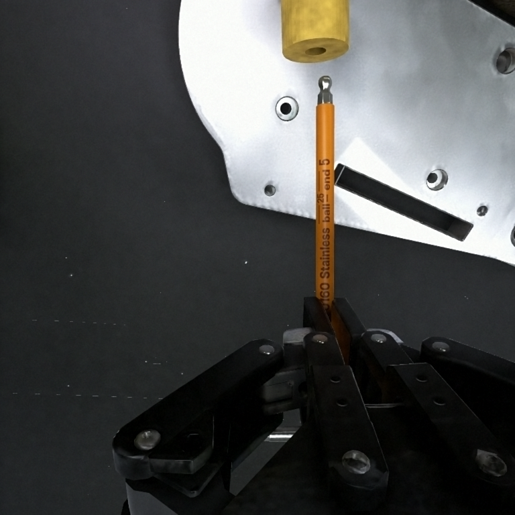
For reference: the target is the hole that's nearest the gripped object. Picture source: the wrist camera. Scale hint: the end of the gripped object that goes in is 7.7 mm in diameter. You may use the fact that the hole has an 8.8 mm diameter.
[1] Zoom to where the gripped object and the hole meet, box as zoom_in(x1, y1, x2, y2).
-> zoom_in(270, 20, 410, 160)
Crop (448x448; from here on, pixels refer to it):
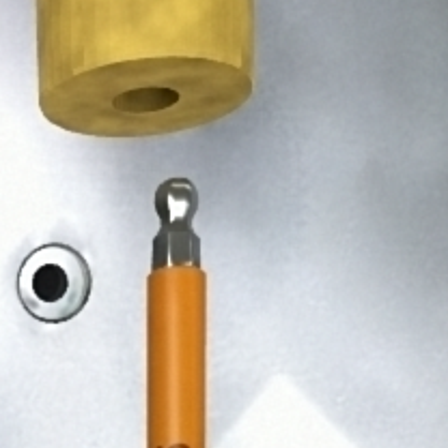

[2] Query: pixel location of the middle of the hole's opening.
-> (145, 100)

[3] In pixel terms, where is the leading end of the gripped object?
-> (176, 182)

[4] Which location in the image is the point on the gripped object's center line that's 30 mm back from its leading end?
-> (176, 414)

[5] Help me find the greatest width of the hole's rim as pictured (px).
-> 68 px

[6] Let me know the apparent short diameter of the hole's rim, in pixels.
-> 25 px

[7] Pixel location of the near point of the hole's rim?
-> (145, 87)

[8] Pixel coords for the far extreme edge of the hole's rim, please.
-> (146, 112)

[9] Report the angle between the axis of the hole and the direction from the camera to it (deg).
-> 71°

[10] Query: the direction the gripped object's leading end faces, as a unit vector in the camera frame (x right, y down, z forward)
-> [-0.01, -1.00, -0.08]

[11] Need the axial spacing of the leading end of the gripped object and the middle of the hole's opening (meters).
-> 0.011 m

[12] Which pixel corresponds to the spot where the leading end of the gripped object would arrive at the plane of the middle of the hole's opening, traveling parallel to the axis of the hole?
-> (175, 96)

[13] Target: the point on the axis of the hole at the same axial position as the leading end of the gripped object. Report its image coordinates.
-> (147, 185)

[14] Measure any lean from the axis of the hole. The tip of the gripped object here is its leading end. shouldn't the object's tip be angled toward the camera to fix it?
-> yes

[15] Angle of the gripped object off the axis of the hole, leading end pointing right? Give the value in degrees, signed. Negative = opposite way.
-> +1

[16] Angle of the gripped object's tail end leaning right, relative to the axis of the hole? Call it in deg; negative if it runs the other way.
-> -1
